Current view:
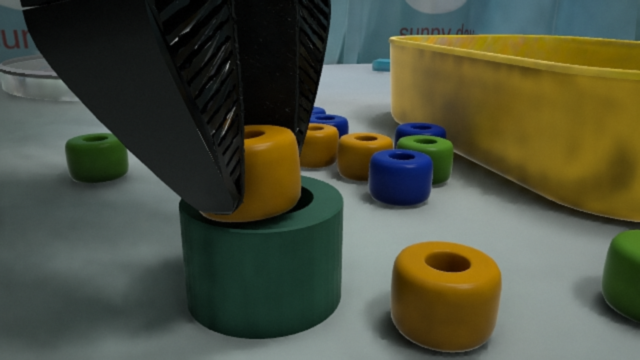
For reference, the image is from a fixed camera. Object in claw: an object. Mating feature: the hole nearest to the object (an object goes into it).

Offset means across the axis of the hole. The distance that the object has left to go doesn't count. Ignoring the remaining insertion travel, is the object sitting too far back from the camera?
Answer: No.
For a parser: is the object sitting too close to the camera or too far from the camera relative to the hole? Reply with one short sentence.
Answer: It is too close to the camera.
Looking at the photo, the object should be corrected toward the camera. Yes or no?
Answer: No
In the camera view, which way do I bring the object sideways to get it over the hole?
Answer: To the right
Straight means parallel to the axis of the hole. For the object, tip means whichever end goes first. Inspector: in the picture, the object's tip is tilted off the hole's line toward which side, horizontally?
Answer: Right
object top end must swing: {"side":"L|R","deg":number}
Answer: {"side":"R","deg":4}
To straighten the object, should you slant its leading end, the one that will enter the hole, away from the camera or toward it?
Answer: away
